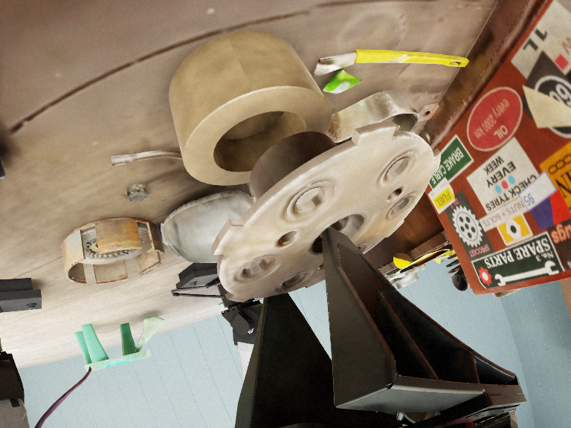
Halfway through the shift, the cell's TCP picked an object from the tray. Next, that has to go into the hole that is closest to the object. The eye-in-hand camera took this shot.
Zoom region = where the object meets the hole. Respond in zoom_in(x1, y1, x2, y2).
zoom_in(140, 50, 400, 310)
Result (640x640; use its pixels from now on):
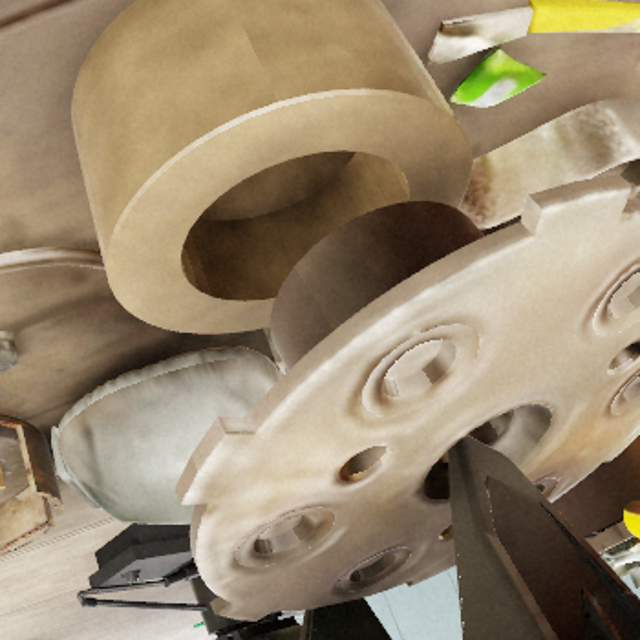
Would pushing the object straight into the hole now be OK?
Not yet. Swing the object's rear end 8° left and 12° farther from the camera, pivoting on its leading end. Move the object 11 mm left. Then slide it straight in.
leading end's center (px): (378, 292)
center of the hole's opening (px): (298, 233)
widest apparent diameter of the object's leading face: 233 px
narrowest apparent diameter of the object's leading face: 138 px
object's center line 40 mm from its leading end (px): (481, 444)
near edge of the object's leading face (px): (347, 219)
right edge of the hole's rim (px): (409, 186)
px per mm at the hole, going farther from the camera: 2.4
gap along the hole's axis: 21 mm
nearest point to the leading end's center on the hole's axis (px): (331, 313)
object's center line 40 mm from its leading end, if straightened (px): (457, 470)
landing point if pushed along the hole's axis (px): (342, 213)
